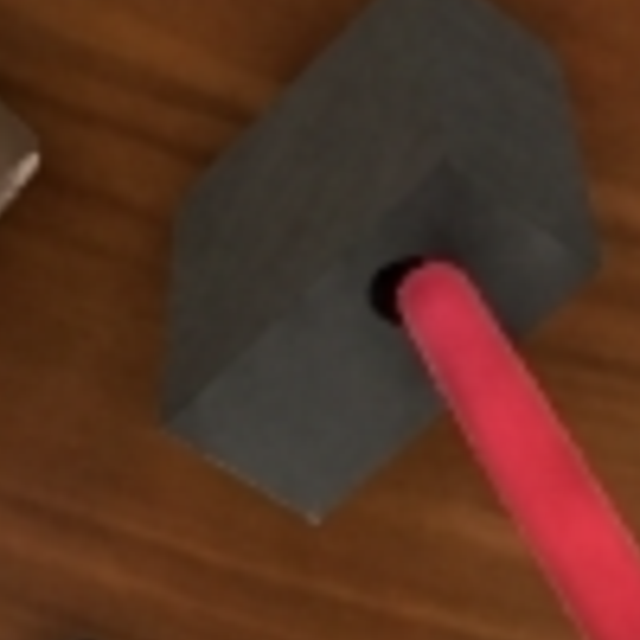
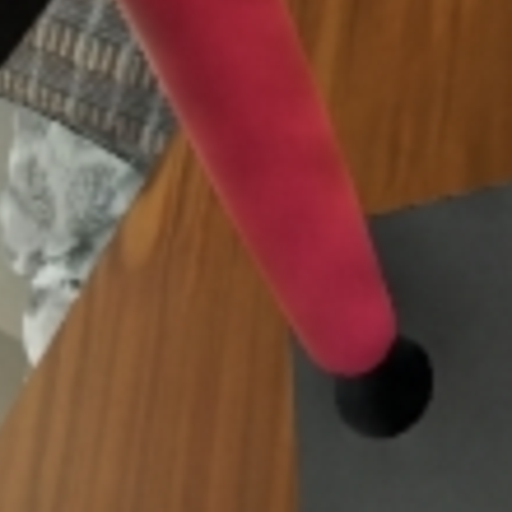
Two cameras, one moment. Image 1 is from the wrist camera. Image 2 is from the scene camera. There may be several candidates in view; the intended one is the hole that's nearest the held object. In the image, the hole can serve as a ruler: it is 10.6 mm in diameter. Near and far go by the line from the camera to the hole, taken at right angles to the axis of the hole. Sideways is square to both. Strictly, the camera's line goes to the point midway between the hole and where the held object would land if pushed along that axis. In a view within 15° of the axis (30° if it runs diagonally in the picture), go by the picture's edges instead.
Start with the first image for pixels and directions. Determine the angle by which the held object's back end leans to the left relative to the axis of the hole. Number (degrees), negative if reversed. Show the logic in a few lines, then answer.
Leading end at (425, 282)
50 mm back along its center line: (603, 579)
If it were straight, that would be at (453, 574)
The difference has a component of 151.3 px to the right
At about 9.87 px/mm, that's 151.3 / 9.87 = 15.3 mm
Its back end leans asin(15.3 / 50) = 18° that way, so its leading end points to the left
Answer: -18
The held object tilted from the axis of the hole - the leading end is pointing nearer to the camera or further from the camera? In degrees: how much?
Nearer, 6°
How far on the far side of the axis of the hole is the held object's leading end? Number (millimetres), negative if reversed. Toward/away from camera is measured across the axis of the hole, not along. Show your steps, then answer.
The first image: leading end at (425, 282), hole at (410, 292)
The second image: leading end at (354, 340), hole at (382, 385)
Let g be the gap along the axis, d the offset away from the first image's camera, and s the offset to the right in the first image
s ≈ 2.0 mm
In the first image it looks -1.1 mm out along the axis: 0.6 g + 0.8 d - 0.01 s = -1.1
In the second image it looks 4.2 mm out along the axis: 0.46 g - 0.85 d - 0.24 s = 4.2
Solving: g = 3.2 mm, d = -3.8 mm
Answer: -3.8
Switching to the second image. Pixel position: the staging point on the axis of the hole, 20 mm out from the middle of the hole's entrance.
(281, 344)
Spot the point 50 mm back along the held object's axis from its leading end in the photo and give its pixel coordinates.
(227, 53)
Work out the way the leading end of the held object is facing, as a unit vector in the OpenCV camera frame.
[0.31, 0.27, 0.91]
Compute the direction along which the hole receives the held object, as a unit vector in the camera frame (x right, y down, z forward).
[0.58, 0.11, 0.81]
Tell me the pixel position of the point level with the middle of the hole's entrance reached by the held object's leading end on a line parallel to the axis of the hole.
(368, 347)
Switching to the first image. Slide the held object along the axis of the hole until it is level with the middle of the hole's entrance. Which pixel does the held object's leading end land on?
(424, 266)
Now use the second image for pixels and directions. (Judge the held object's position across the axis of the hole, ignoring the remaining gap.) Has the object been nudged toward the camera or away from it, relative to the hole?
Away from it
